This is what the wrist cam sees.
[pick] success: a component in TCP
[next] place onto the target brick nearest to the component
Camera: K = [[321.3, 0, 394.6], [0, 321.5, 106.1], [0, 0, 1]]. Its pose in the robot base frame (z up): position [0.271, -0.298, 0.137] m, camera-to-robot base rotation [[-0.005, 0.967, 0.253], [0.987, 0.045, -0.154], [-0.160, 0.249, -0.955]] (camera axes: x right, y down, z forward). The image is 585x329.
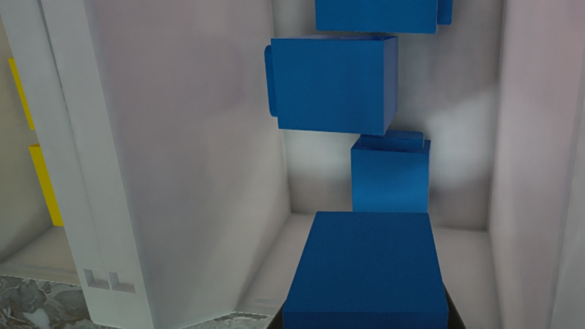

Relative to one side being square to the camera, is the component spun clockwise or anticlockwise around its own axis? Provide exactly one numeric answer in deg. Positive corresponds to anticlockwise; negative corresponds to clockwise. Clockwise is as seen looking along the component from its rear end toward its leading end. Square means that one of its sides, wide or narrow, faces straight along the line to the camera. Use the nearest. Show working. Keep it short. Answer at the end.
Across its leading end, its midline runs from (318, 266) to (424, 267)
Square to the camera, that would run from (318, 264) to (424, 268)
So it's rolled about 2° anticlockwise
So: 2
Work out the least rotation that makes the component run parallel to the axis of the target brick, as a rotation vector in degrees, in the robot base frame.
[11, -2, 0]
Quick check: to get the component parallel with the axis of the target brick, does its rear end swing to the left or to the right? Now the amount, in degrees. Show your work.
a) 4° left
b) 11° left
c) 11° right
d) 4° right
Leading end at (371, 266)
10 mm back along its center line: (370, 294)
If it were straight, that would be at (363, 293)
The difference has a component of 6.9 px to the right
At about 3.68 px/mm, that's 6.9 / 3.68 = 1.9 mm
Its rear end leans asin(1.9 / 10) = 11° that way, so its leading end points to the left
So: b
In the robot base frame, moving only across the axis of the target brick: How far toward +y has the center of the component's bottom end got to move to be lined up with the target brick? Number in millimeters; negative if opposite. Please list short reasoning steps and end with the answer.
Move to the right ≈ -2.3 mm, along [0.28, 0.96, 0.00]
Move further from the camera ≈ -2.1 mm, along [0.96, -0.28, 0.00]
y: -2.3 × 0.96 + -2.1 × -0.28 = -1.6 mm
So: -1.6
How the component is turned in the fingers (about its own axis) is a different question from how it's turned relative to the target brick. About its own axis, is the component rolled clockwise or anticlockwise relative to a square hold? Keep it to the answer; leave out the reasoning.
Clockwise
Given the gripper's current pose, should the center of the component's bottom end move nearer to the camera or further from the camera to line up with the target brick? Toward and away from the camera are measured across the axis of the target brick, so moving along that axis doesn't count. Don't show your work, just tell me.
Nearer
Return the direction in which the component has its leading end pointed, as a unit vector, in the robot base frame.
[-0.04, -0.19, -0.98]
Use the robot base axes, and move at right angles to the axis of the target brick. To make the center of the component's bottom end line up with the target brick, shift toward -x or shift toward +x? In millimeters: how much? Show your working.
Move to the right ≈ -2.3 mm, along [0.28, 0.96, 0.00]
Move further from the camera ≈ -2.1 mm, along [0.96, -0.28, 0.00]
x: -2.3 × 0.28 + -2.1 × 0.96 = -2.7 mm
So: 2.7 mm -x
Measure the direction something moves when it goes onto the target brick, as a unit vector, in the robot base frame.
[0.00, 0.00, -1.00]
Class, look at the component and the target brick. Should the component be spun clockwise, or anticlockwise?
anticlockwise
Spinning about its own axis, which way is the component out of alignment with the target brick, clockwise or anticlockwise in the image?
It's out clockwise.
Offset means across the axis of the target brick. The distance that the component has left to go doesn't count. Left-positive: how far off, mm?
-2.3 mm
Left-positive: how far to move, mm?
2.3 mm
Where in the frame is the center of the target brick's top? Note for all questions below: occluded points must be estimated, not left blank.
(388, 194)
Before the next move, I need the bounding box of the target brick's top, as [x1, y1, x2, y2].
[349, 148, 429, 239]
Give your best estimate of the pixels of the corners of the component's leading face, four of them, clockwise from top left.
(316, 210), (428, 212), (420, 315), (320, 315)
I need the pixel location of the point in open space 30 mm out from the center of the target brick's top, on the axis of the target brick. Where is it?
(372, 242)
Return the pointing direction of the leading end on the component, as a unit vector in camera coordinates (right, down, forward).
[-0.03, -0.29, 0.96]
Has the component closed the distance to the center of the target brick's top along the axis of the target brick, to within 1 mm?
No
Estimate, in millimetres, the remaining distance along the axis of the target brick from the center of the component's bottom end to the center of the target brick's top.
37.7 mm
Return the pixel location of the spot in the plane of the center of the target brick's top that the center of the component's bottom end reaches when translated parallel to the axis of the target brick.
(392, 200)
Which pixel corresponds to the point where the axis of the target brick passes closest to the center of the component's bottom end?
(366, 258)
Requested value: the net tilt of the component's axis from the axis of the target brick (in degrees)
11
